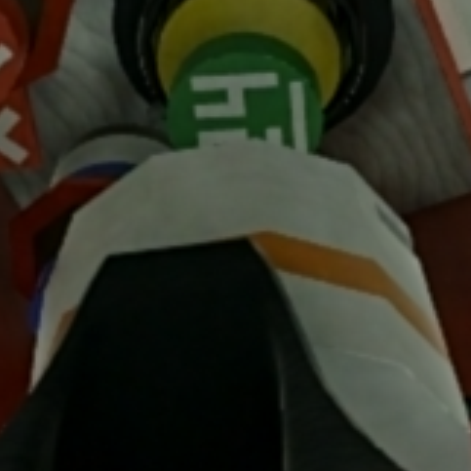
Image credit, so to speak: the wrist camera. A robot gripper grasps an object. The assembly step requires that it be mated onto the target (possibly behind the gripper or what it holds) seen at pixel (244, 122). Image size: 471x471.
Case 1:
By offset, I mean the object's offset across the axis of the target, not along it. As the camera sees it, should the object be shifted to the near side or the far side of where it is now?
the near side
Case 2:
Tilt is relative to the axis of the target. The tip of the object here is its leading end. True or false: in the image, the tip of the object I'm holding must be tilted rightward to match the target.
True
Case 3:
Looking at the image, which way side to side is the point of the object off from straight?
Left
